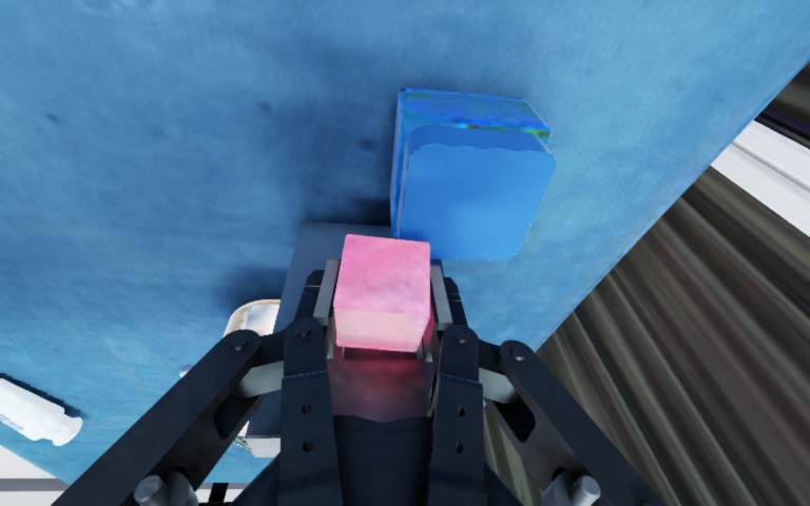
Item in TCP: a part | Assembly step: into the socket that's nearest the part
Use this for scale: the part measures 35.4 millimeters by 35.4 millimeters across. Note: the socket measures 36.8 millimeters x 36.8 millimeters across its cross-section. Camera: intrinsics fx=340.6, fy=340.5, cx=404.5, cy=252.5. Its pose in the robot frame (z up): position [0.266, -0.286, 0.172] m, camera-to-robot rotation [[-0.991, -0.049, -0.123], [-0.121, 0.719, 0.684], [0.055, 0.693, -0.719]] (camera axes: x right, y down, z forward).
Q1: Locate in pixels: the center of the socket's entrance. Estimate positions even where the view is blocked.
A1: (383, 324)
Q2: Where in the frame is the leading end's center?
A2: (379, 313)
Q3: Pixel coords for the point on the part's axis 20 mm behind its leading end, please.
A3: (382, 292)
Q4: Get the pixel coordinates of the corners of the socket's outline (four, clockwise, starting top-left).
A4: (347, 294), (417, 296), (423, 359), (341, 359)
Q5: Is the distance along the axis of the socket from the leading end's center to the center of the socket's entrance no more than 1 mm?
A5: No
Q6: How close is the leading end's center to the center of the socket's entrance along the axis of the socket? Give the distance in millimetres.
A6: 8.5 mm
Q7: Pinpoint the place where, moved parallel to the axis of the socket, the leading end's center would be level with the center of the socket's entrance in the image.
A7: (378, 324)
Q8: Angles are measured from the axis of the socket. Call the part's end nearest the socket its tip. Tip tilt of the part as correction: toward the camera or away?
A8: As correction, the tip should be tilted 9.5° toward the camera.
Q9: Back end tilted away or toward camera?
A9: toward
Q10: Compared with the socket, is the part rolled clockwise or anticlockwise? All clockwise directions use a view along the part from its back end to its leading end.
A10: Clockwise
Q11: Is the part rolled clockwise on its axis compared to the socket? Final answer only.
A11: Yes
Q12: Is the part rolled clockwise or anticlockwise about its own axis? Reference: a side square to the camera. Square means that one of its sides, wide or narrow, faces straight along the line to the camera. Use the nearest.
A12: Anticlockwise
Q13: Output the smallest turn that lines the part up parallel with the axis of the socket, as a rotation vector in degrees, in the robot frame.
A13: [10, 0, -1]
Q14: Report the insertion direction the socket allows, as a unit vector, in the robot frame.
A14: [0.00, 1.00, 0.00]
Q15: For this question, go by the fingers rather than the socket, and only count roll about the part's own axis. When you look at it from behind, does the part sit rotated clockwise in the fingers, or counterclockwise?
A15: clockwise
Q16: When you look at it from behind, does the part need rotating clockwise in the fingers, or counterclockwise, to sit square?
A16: counterclockwise
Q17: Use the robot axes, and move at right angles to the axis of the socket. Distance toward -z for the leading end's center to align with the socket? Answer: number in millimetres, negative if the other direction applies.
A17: -0.4
